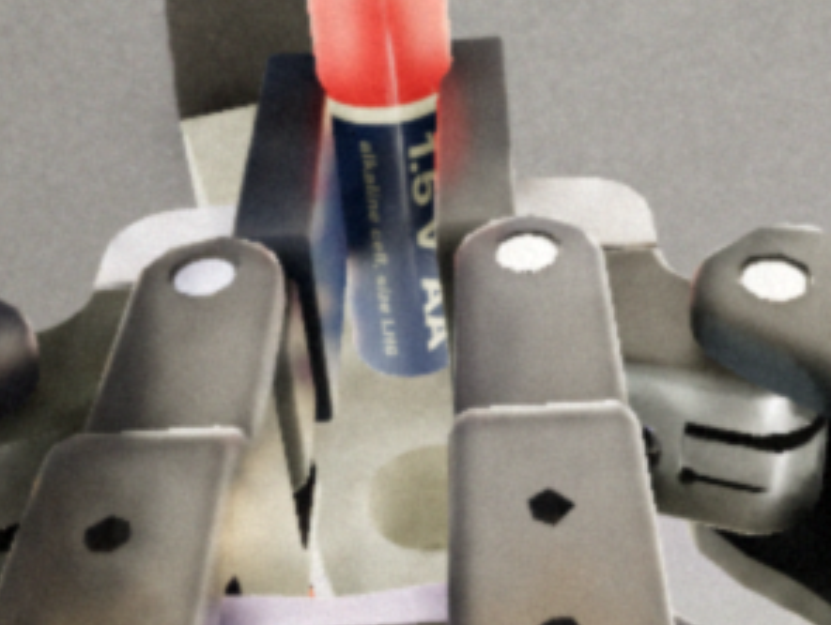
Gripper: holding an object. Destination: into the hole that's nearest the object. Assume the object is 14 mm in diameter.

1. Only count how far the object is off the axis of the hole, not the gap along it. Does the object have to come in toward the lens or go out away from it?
out
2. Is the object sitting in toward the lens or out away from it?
in
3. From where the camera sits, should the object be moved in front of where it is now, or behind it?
behind
